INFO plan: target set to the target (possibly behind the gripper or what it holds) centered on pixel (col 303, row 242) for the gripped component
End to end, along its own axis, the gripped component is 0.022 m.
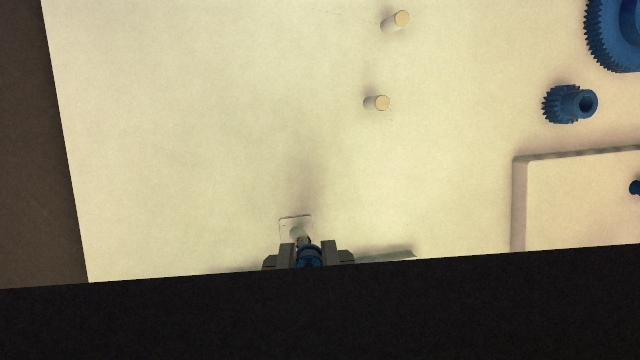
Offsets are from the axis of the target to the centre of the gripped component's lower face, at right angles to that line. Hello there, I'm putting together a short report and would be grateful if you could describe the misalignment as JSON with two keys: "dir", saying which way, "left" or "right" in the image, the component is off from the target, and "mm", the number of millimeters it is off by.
{"dir": "right", "mm": 2.3}
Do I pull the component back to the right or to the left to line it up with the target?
left
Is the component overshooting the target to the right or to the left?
right
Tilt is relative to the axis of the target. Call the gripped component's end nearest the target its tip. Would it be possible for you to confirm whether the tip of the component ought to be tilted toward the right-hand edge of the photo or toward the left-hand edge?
It ought to be tilted toward the left-hand edge.
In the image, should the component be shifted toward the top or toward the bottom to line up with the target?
Toward the top
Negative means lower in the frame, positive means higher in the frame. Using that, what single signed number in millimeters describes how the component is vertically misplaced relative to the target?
-6.2 mm
